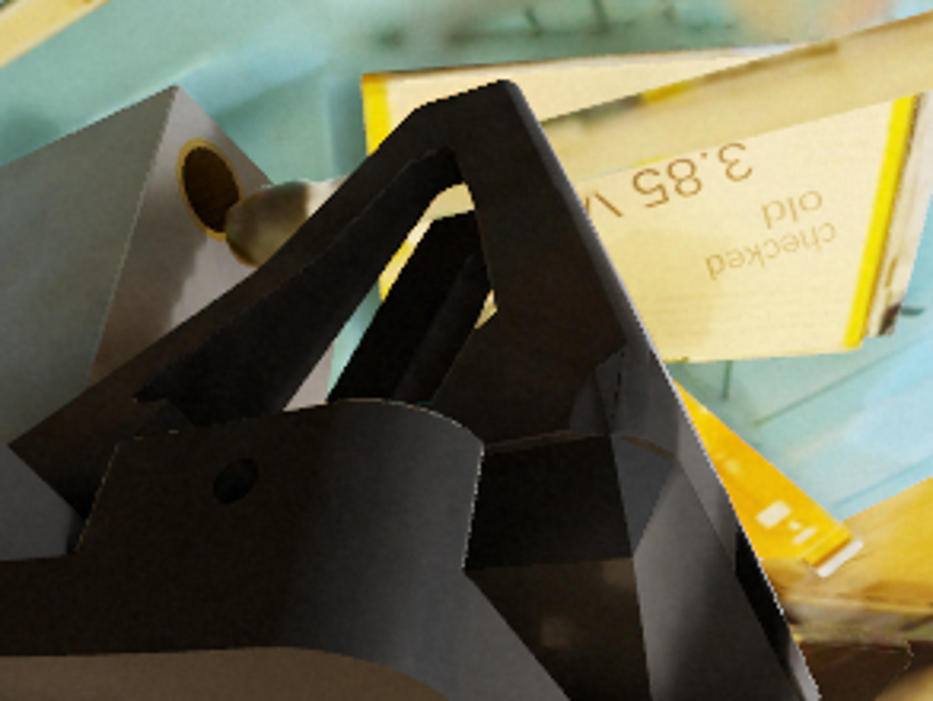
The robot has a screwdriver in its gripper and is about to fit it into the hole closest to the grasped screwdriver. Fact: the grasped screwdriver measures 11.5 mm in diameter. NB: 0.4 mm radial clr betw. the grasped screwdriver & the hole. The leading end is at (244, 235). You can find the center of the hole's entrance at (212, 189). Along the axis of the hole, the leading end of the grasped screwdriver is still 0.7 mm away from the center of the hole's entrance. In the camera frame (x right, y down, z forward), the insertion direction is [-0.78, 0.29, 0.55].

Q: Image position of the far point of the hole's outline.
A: (235, 181)
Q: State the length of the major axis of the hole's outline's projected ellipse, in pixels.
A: 90 px
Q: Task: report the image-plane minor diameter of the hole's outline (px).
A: 51 px
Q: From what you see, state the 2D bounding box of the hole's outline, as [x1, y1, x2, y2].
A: [182, 146, 240, 232]
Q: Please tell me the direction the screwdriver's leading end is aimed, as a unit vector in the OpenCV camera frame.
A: [-0.80, 0.22, 0.56]
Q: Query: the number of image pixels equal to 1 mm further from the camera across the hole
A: 4.2
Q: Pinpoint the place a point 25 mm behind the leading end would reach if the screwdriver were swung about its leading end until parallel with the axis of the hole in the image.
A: (397, 180)
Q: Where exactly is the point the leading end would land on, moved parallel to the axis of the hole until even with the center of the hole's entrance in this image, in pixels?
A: (240, 237)
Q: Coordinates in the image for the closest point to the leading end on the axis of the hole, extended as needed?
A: (216, 187)
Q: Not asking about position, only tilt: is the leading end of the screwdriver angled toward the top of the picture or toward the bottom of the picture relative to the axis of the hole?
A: up
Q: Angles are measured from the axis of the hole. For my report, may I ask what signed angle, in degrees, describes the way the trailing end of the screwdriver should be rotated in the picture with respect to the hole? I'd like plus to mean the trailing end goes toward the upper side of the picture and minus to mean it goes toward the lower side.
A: +4°
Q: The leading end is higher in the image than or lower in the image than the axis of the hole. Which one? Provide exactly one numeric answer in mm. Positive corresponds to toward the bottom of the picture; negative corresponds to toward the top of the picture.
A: +8
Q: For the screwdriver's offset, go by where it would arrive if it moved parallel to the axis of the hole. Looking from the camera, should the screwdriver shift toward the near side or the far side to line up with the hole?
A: Near side
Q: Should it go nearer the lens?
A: Yes
